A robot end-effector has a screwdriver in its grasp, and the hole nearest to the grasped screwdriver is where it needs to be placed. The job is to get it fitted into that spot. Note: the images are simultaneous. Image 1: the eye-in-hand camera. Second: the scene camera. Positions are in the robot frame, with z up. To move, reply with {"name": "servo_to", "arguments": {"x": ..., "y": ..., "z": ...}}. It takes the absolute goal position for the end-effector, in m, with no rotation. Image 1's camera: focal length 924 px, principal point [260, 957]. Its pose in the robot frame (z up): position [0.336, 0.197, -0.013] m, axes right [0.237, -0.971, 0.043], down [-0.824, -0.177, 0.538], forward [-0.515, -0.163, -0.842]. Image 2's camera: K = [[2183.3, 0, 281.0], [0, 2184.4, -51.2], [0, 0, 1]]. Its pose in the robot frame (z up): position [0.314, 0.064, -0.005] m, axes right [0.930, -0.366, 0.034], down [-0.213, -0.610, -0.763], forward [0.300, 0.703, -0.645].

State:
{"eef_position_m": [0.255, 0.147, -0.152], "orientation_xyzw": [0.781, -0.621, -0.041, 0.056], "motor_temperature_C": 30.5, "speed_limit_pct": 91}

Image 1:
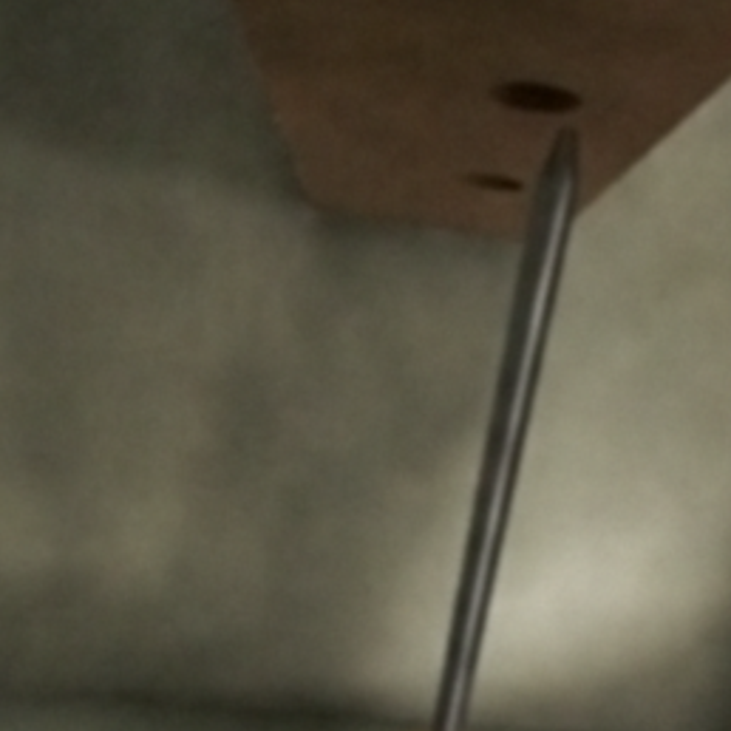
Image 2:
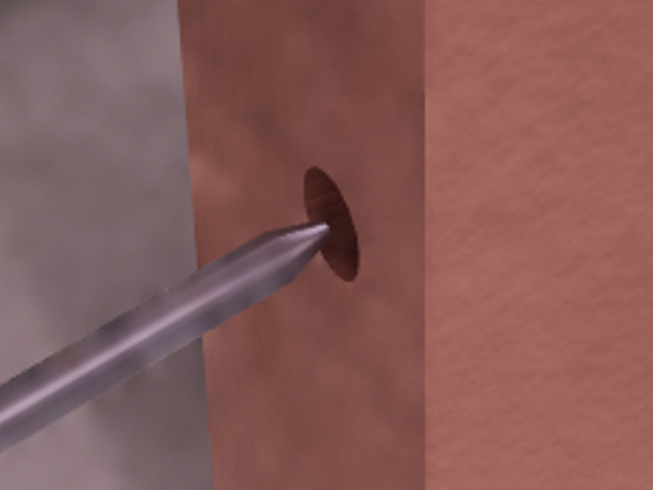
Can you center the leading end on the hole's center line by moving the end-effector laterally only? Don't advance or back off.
{"name": "servo_to", "arguments": {"x": 0.255, "y": 0.150, "z": -0.156}}
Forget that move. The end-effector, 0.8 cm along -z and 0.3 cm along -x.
{"name": "servo_to", "arguments": {"x": 0.252, "y": 0.147, "z": -0.160}}
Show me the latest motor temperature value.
30.5 C
